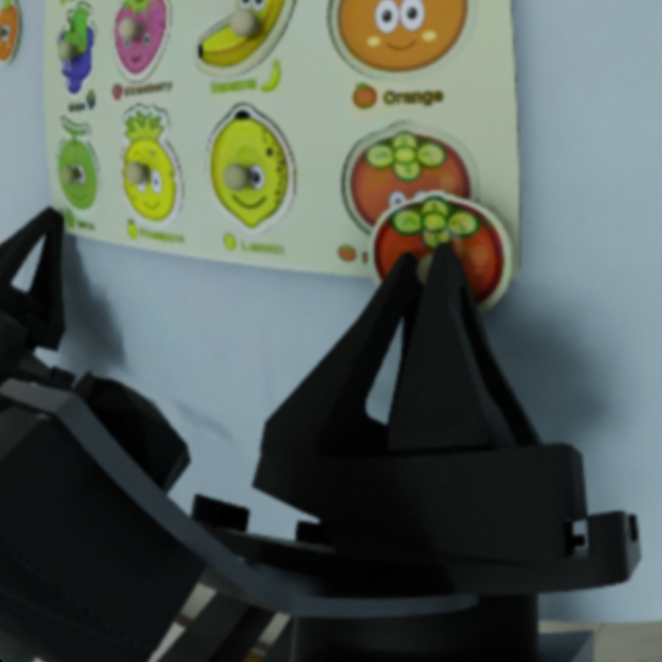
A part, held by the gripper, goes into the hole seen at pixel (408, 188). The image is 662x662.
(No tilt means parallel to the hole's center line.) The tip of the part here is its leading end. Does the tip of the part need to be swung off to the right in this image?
No.
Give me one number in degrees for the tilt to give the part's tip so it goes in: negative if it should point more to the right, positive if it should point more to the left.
+4.5°
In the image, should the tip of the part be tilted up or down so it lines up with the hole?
up
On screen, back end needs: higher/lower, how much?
Lower, 6.2°
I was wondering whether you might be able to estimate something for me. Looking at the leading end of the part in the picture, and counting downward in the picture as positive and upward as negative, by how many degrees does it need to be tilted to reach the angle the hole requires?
-6.2°
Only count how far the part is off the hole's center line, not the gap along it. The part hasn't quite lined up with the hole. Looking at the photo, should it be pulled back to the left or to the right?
It should be pulled back to the left.
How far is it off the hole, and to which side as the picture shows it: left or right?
14.0 mm to the right
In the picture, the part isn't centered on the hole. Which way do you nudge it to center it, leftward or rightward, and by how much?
Leftward, 14.0 mm
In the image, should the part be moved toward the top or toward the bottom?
Top
